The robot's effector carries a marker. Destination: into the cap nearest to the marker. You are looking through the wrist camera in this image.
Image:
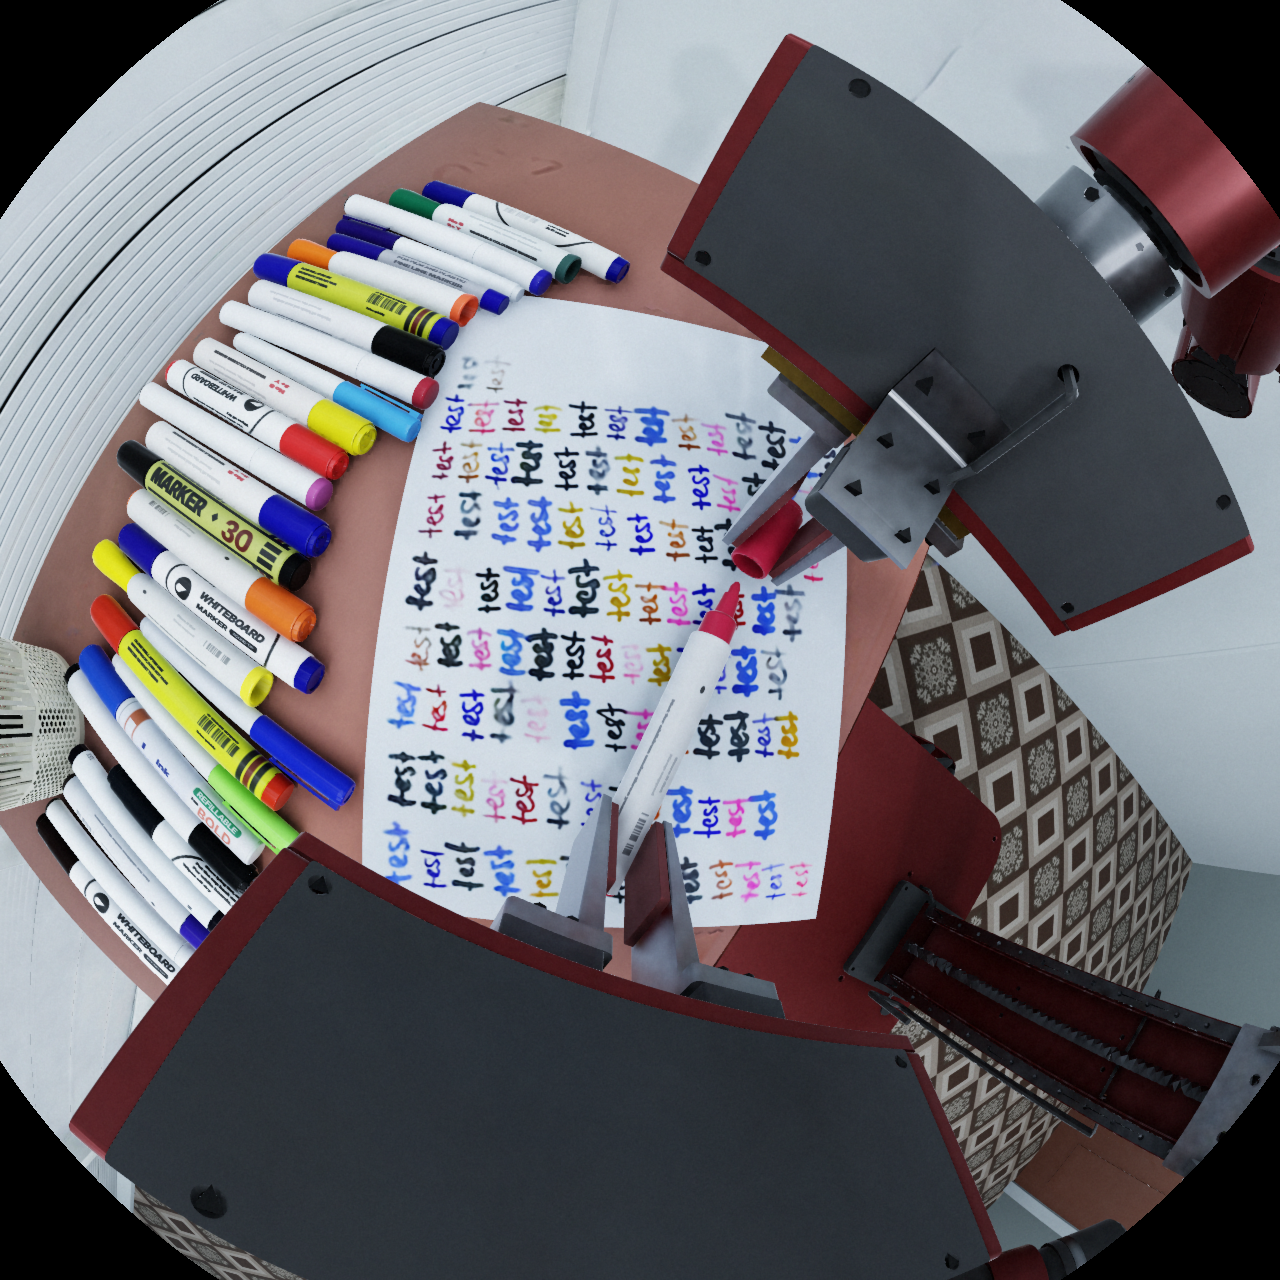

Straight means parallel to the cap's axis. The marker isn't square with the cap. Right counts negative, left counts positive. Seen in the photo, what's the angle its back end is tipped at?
-10°
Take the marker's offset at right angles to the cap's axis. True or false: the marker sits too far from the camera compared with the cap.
True
